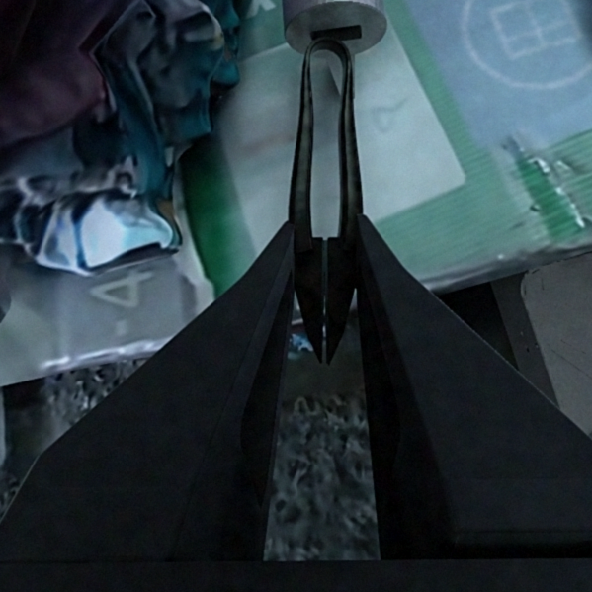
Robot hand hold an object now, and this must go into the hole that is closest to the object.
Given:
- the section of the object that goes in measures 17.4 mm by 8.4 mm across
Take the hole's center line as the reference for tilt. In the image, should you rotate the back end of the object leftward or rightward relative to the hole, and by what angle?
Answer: Rightward, 5°
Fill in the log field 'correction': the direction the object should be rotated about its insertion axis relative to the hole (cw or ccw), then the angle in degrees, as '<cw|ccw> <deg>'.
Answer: ccw 17
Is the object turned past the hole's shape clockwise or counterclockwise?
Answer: clockwise
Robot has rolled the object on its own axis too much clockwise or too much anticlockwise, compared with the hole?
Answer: clockwise
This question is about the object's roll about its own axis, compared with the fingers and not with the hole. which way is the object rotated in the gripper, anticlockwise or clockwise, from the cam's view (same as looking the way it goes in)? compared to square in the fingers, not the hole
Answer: clockwise
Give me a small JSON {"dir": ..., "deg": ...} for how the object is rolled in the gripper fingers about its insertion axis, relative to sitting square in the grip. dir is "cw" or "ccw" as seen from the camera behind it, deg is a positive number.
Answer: {"dir": "cw", "deg": 10}
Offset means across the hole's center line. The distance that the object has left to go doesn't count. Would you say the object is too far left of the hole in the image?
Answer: Yes
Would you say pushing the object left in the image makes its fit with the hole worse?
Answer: Yes
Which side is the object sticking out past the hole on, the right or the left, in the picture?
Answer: left
